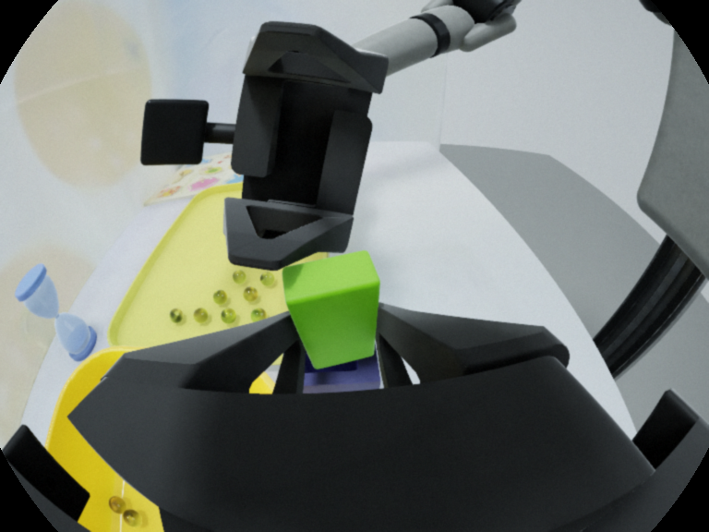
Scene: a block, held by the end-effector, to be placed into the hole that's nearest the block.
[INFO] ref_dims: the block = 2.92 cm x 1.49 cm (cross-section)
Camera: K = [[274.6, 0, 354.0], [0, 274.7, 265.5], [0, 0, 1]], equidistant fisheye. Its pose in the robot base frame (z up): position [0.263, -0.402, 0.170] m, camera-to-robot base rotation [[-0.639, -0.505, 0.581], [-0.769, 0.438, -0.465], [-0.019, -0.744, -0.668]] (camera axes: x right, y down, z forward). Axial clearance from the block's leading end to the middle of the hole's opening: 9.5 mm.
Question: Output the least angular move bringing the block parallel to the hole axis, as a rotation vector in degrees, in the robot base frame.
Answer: [5, 5, 0]
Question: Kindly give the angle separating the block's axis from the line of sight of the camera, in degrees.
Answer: 24°
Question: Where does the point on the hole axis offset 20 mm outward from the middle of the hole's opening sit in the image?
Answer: x=322, y=336
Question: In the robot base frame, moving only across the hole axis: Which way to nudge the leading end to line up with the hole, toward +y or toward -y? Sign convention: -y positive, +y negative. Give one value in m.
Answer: -0.005
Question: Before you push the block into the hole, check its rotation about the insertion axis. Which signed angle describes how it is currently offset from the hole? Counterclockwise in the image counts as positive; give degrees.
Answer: +10°
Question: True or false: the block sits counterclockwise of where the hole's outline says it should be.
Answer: True.
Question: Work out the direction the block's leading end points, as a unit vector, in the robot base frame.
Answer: [0.09, -0.08, -0.99]
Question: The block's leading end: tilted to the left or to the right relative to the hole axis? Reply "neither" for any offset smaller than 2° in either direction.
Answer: neither
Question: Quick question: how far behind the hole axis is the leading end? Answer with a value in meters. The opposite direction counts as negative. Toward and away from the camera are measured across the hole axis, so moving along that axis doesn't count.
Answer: -0.003
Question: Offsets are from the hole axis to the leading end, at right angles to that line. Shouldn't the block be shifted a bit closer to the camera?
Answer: No
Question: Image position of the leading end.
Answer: x=341, y=350
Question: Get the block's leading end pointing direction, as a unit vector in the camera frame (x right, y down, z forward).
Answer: [0.02, 0.65, 0.76]
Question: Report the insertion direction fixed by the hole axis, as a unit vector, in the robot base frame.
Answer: [0.00, 0.00, -1.00]
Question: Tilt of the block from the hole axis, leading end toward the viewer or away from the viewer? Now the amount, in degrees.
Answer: Away, 7°
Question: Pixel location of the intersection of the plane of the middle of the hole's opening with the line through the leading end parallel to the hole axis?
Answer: x=342, y=359
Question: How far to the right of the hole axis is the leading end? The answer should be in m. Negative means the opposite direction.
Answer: 0.008
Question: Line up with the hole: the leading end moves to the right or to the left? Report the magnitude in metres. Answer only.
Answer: Left, 0.008 m
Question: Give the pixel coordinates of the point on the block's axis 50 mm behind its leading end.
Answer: x=331, y=289
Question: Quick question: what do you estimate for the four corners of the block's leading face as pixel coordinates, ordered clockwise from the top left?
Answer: x=309, y=343, x=366, y=330, x=374, y=356, x=314, y=370
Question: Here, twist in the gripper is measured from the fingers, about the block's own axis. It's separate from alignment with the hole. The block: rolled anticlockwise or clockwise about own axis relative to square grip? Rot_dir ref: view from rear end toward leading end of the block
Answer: Anticlockwise
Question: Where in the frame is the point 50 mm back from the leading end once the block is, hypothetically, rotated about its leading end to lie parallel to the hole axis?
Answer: x=333, y=275
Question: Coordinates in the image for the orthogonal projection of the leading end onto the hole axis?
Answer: x=325, y=348
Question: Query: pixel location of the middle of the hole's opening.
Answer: x=327, y=357
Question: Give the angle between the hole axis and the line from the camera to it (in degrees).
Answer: 30°
